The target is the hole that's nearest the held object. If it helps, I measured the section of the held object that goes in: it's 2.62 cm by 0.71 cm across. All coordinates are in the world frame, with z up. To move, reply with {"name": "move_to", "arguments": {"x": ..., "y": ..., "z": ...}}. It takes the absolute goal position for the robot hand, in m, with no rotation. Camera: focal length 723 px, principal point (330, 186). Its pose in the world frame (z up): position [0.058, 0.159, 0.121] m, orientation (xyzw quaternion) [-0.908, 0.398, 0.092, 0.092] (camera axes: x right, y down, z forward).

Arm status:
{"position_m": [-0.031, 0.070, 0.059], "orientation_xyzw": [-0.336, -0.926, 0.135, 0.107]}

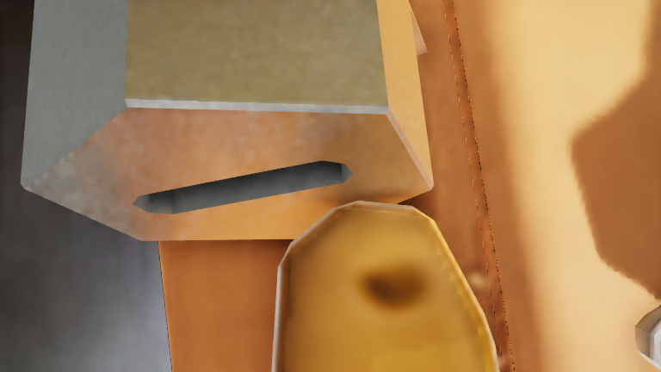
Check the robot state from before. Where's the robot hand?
[-0.031, 0.070, 0.059]
